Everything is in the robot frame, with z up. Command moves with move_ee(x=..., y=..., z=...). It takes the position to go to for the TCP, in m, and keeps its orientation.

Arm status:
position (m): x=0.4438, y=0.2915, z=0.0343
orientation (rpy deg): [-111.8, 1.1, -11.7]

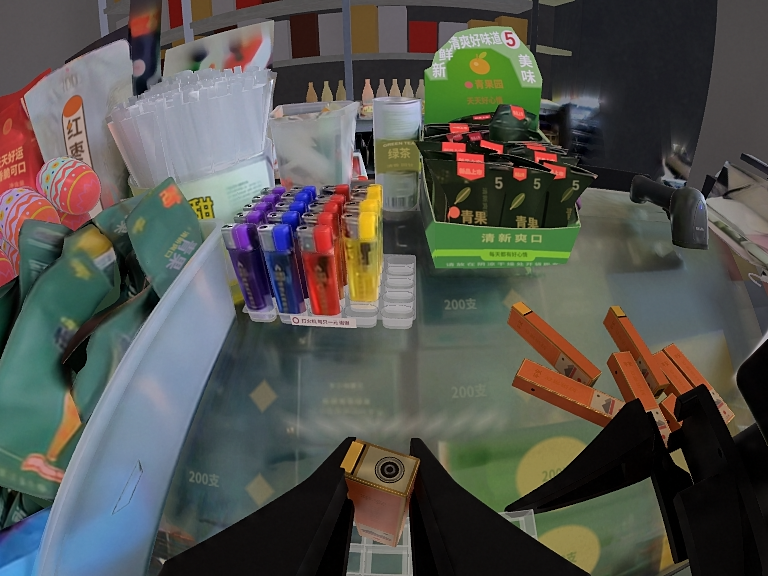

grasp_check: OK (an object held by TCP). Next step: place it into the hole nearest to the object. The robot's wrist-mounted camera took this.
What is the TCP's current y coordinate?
0.2915 m

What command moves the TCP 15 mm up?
move_ee(x=0.4438, y=0.2915, z=0.0493)
